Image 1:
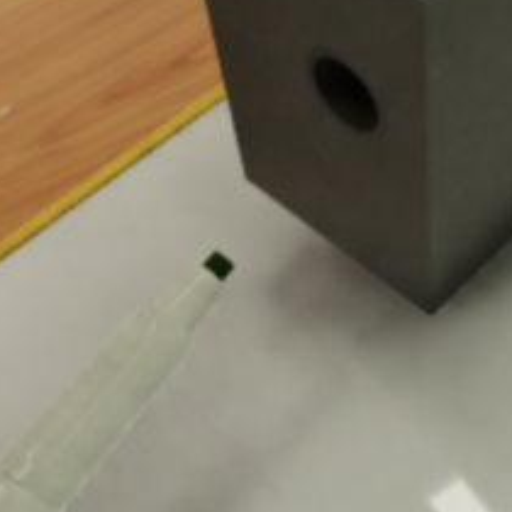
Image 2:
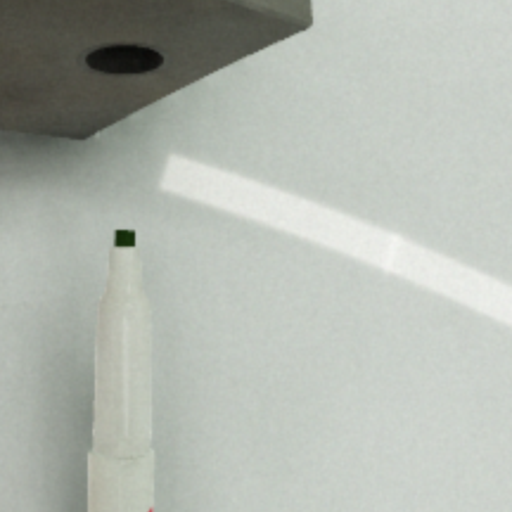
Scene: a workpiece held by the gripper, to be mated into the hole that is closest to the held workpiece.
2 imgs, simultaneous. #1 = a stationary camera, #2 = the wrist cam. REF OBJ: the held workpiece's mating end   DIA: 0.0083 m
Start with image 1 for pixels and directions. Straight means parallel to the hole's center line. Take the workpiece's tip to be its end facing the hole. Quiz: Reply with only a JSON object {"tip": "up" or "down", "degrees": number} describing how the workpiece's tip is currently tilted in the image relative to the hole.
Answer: {"tip": "up", "degrees": 9}

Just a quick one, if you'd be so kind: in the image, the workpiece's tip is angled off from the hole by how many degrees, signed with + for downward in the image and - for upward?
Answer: -9°

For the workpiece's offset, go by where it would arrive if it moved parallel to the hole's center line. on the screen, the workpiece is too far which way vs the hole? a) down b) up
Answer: a

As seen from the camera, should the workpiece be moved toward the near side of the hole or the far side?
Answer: near

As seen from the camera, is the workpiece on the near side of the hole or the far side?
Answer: far

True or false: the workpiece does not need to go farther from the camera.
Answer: True

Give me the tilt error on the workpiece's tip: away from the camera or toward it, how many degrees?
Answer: Toward the camera, 6°

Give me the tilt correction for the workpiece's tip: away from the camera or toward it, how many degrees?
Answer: Away from the camera, 6°

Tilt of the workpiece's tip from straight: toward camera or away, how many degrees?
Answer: Toward, 6°
